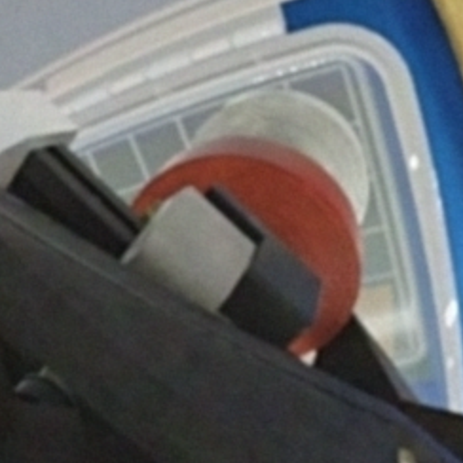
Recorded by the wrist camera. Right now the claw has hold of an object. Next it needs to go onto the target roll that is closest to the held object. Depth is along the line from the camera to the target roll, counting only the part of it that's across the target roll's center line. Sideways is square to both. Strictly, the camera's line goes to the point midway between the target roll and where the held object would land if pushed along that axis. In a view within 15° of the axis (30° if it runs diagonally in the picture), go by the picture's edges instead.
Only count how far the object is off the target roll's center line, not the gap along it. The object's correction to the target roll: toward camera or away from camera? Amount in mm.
Toward camera, 6.0 mm.

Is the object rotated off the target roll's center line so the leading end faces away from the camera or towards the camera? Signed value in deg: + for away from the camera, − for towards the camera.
-3

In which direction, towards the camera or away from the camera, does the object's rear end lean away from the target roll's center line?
away

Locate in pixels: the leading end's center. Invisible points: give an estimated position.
(247, 244)

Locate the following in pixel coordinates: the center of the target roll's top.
(272, 190)

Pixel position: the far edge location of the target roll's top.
(241, 265)

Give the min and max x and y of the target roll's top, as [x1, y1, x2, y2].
[180, 95, 368, 272]

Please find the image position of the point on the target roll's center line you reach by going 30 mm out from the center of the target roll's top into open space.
(258, 222)

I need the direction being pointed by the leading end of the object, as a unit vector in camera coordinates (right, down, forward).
[0.13, -0.52, 0.84]

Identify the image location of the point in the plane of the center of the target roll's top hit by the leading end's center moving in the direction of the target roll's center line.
(264, 202)
